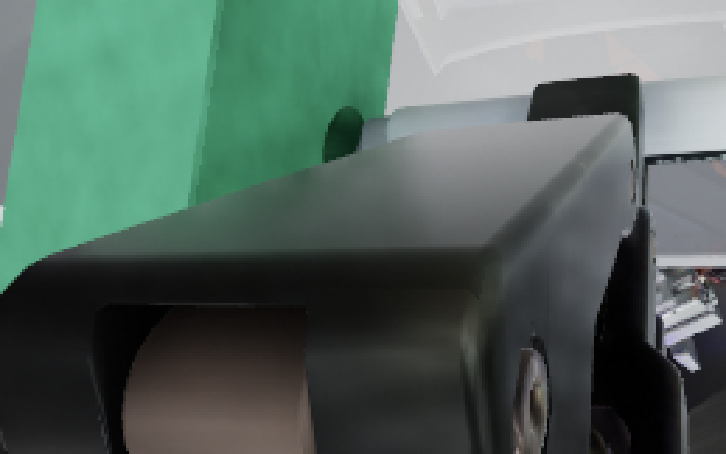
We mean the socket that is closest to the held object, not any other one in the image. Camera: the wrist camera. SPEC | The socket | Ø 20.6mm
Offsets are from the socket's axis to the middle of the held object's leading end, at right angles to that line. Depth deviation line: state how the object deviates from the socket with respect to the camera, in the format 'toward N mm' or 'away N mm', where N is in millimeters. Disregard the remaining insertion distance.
away 2.3 mm
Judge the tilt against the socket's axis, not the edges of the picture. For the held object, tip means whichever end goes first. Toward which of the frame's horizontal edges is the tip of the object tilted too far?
Toward the bottom edge
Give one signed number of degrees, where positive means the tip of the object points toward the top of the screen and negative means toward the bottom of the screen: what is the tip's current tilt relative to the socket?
-9
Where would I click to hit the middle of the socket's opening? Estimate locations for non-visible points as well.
(346, 149)
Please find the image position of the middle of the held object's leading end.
(357, 149)
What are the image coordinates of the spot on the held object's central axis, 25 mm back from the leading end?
(453, 140)
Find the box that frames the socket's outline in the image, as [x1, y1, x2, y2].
[323, 106, 367, 192]
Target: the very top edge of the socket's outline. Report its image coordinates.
(350, 106)
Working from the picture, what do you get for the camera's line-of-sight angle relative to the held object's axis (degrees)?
59
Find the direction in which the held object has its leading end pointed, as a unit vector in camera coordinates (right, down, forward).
[-0.95, 0.07, 0.29]
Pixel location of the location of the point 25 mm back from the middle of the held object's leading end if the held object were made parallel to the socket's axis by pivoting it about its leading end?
(454, 158)
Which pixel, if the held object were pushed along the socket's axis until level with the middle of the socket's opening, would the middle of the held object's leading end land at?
(351, 148)
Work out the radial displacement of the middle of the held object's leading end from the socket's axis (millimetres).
2.4
